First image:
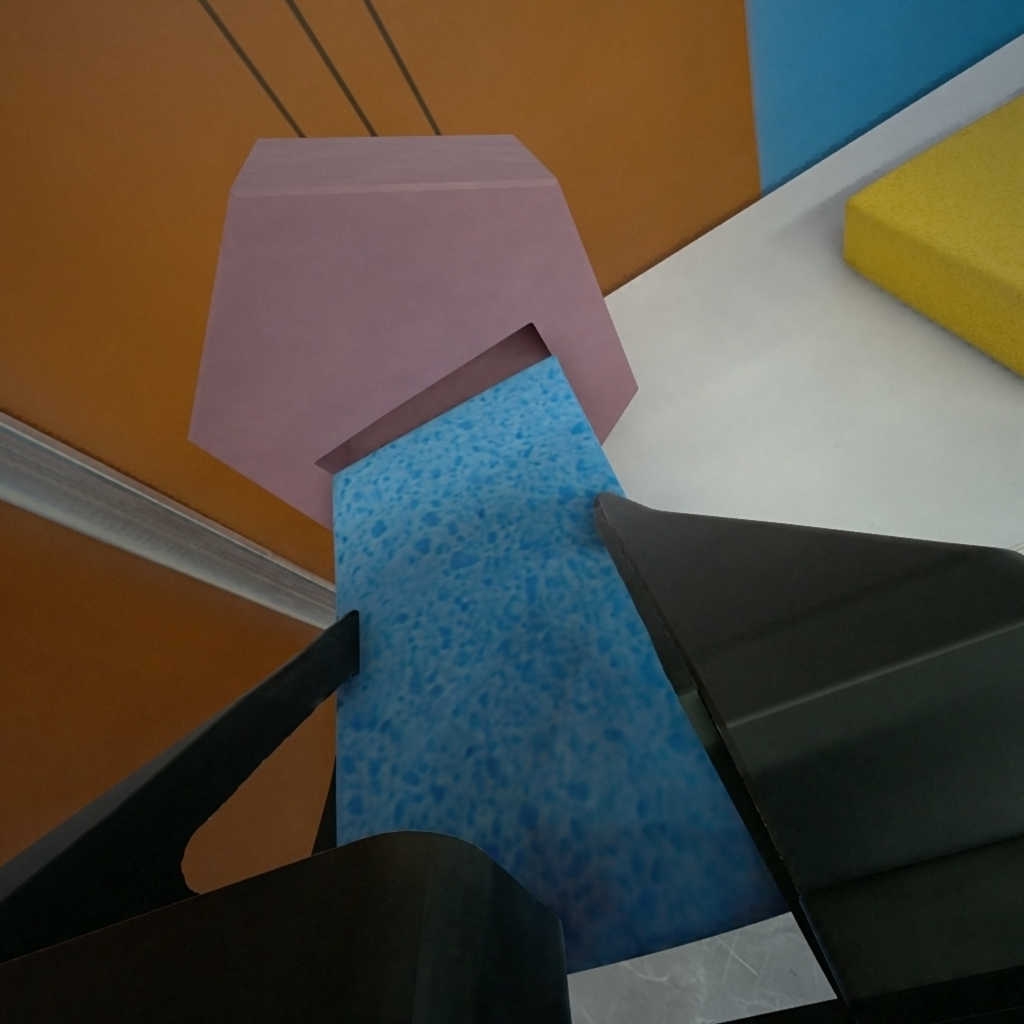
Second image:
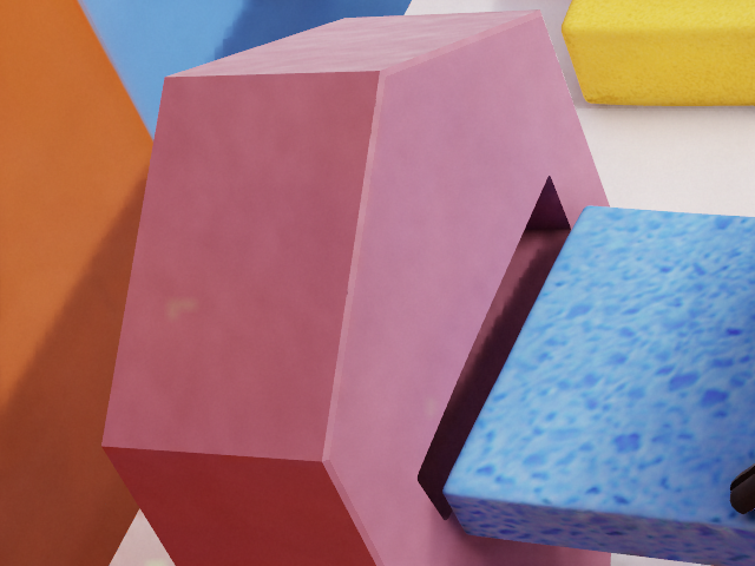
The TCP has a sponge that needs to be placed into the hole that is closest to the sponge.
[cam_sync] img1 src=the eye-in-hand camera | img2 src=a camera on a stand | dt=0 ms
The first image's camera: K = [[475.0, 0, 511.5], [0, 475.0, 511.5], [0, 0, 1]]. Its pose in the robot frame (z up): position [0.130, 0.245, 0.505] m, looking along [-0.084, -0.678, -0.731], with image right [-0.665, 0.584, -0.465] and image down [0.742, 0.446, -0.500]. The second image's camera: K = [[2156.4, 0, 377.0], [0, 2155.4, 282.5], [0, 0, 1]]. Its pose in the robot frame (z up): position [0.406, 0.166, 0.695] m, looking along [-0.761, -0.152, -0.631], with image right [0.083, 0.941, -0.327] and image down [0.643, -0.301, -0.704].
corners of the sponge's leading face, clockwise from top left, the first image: (332, 472), (551, 350), (568, 387), (363, 496)
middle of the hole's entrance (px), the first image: (431, 413)
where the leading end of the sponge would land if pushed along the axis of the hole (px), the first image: (446, 426)
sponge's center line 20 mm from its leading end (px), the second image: (621, 375)
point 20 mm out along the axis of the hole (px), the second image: (599, 347)
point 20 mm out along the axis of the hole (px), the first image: (439, 458)
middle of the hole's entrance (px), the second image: (498, 343)
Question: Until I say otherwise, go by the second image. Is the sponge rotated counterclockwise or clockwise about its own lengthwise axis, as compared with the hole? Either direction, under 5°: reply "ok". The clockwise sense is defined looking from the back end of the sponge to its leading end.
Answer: ok
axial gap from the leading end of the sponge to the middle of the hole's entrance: 0.0021 m
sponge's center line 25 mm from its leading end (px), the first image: (461, 492)
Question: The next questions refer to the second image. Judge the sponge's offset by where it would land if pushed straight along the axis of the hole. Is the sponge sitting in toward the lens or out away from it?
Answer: out
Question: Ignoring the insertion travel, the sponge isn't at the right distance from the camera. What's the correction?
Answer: Bring it closer to the camera.
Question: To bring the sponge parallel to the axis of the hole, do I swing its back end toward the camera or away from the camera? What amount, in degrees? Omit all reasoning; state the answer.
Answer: 1.4° toward
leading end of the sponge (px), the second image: (521, 365)
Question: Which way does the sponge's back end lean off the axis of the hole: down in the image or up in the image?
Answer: down
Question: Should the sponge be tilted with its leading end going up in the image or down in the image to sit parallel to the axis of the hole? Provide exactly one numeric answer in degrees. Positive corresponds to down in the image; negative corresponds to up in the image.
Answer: 2.8
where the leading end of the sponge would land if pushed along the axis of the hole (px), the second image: (510, 365)
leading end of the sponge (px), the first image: (447, 430)
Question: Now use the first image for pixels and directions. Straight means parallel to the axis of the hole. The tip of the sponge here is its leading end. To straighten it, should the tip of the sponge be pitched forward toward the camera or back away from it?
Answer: The tip should be pitched back away from the camera.
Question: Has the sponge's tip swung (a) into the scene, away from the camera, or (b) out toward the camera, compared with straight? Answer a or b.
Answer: b
